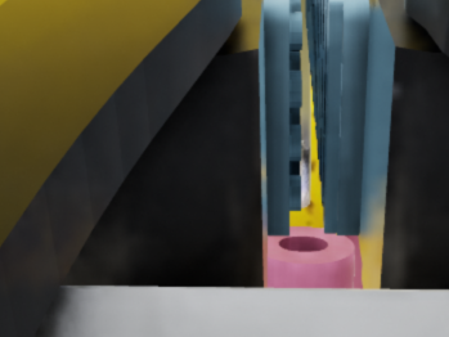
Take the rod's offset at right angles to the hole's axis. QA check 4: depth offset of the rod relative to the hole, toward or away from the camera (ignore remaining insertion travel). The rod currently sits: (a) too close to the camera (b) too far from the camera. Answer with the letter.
a

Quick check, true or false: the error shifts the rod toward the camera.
True

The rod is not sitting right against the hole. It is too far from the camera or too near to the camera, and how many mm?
Too near to the camera, by 3.8 mm.

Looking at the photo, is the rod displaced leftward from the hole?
Yes

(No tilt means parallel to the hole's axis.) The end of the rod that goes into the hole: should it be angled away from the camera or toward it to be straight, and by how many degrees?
Toward the camera, 16°
